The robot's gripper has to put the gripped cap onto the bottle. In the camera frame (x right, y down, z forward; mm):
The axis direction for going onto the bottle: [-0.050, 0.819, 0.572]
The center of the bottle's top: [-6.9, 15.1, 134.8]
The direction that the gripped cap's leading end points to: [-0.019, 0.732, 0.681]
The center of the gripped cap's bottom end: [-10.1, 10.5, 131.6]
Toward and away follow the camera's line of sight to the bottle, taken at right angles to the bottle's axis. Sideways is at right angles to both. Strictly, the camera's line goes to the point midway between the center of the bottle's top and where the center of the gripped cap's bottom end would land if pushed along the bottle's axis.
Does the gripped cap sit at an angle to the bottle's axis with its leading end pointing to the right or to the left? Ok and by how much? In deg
2 deg right

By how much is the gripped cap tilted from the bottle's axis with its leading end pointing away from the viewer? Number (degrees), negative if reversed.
8

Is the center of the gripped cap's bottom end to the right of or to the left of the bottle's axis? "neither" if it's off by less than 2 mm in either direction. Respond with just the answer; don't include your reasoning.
left
